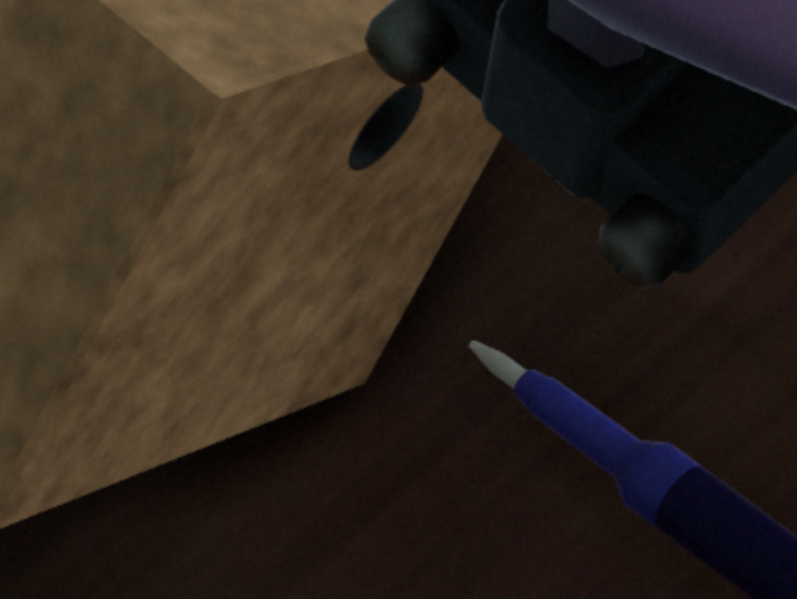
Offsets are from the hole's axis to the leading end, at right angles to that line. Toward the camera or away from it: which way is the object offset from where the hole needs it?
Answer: Toward
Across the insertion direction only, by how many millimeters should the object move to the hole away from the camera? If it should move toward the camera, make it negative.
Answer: +5 mm
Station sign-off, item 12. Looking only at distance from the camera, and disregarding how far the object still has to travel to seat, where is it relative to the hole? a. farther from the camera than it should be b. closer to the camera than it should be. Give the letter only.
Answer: b
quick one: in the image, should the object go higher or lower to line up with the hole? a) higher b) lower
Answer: a
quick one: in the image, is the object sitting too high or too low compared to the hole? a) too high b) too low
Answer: b
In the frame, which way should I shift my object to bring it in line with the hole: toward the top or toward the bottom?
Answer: top
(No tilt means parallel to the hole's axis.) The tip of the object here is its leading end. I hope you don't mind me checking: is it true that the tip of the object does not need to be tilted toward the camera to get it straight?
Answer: No
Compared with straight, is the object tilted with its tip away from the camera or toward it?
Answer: It's tilted with its tip away from the camera.
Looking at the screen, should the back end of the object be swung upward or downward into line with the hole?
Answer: downward
